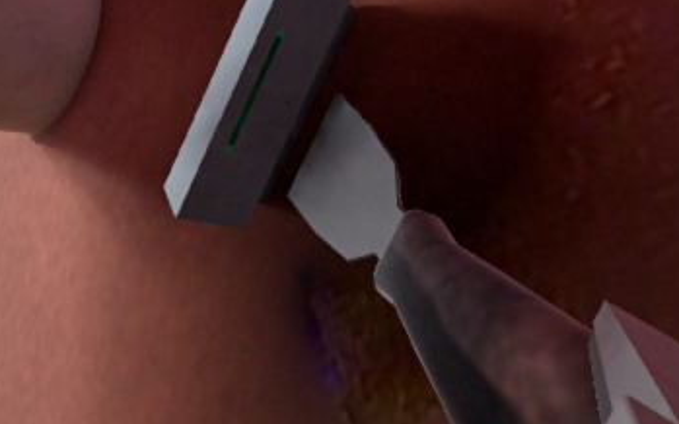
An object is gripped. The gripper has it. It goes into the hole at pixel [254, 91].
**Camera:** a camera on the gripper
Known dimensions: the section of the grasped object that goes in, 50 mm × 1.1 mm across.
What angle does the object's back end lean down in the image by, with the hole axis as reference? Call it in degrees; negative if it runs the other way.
-5
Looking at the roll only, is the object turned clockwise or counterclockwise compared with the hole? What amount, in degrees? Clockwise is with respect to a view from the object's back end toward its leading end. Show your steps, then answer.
Across its leading end, its midline runs from (287, 196) to (338, 91)
Matched to the hole, that would run from (288, 197) to (337, 91)
So it's rolled about 1° clockwise
So: 1 degree clockwise
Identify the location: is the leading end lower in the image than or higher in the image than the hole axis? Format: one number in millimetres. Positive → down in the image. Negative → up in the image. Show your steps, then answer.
Leading end at (312, 144), hole at (254, 91)
Gap along the axis ≈ 19.8 mm
Pushed straight in, it lands at (295, 129)
Its miss has a component of 44.7 px down in the image
Scale that way ≈ 2.14 px/mm
Offset = 44.7 / 2.14 = 20.9 mm
So: 20.9
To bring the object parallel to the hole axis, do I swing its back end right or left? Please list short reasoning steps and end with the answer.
Leading end at (312, 144)
50 mm back along its center line: (351, 189)
If it were straight, that would be at (370, 195)
The difference has a component of 18.2 px left
At about 2.71 px/mm, that's 18.2 / 2.71 = 6.7 mm
Its back end leans asin(6.7 / 50) = 8° that way, so its leading end points right
So: right
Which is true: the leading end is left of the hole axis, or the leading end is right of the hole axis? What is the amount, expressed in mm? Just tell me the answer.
16.8 mm right
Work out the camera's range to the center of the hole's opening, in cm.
22.0 cm
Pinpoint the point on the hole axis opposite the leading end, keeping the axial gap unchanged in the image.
(269, 105)
